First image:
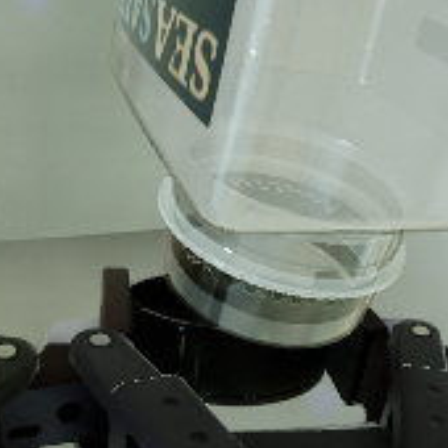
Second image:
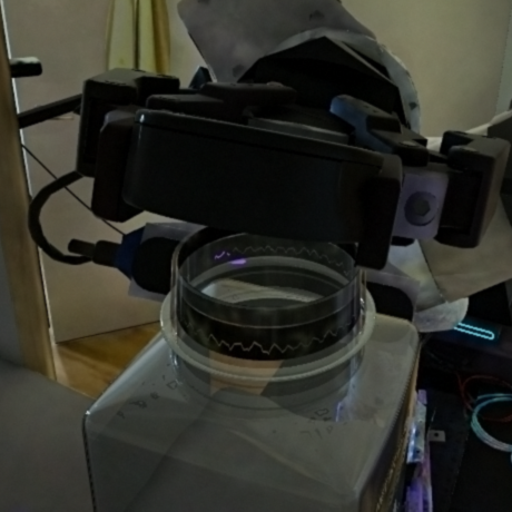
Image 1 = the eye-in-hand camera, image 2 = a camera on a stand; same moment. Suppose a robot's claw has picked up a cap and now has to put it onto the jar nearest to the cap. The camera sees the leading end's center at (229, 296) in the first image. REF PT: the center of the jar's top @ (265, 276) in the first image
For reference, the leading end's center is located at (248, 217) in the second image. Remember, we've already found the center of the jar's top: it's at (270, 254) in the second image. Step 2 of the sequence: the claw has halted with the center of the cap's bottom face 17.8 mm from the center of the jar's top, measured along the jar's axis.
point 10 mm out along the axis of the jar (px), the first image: (254, 309)
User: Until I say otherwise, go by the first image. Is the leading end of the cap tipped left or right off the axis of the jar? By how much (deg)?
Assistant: 12 deg left
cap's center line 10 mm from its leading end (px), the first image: (226, 331)
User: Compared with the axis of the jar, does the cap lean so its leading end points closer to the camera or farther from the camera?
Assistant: farther
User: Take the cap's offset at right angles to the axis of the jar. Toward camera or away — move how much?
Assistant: 12.9 mm toward the camera.
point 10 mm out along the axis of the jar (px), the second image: (271, 219)
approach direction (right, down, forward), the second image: [-0.06, 0.91, 0.42]
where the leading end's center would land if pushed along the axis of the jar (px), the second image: (249, 284)
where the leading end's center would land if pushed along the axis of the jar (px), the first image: (246, 240)
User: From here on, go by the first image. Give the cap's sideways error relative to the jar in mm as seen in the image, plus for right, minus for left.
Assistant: -6.9 mm
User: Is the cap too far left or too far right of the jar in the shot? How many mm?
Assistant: Left, 6.9 mm
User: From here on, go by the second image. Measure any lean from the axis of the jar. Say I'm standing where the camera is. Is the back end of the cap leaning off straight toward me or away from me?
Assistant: Away
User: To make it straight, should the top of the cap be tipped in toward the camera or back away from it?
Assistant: It should be tipped 21 degrees in toward the camera.
